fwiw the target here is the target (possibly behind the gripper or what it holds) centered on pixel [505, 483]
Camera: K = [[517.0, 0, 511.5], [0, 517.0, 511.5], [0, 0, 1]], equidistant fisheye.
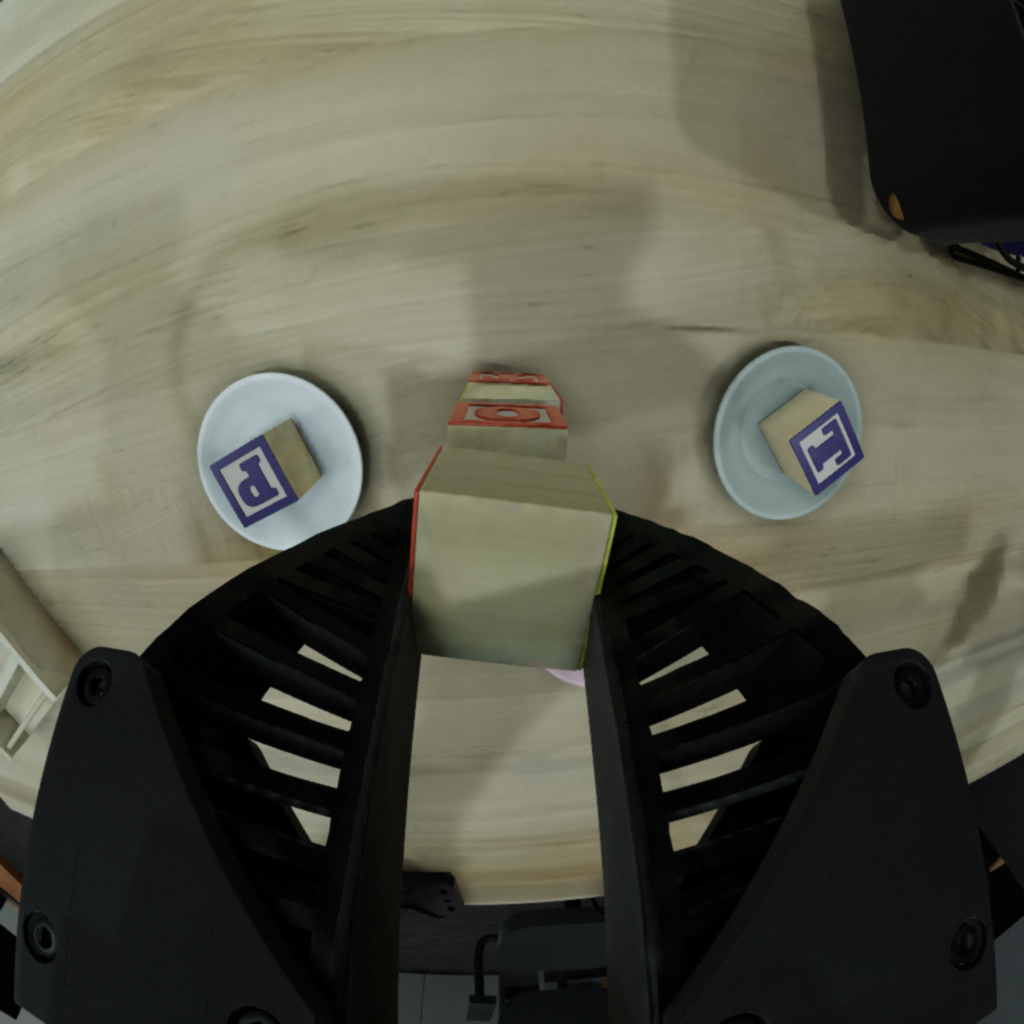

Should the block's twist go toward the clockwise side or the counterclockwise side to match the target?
counterclockwise
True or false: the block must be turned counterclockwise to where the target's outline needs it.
True
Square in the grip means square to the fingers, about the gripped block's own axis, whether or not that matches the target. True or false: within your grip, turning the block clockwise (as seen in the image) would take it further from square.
True
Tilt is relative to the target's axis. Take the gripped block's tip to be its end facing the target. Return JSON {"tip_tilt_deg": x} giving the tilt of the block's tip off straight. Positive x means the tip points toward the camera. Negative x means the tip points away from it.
{"tip_tilt_deg": -2}
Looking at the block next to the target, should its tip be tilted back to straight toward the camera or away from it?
Its tip should be tilted back toward the camera.
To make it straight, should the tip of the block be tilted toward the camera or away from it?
The tip should be tilted 2° toward the camera.
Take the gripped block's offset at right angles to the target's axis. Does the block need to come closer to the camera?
Yes.
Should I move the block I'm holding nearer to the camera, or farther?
I should move it nearer.
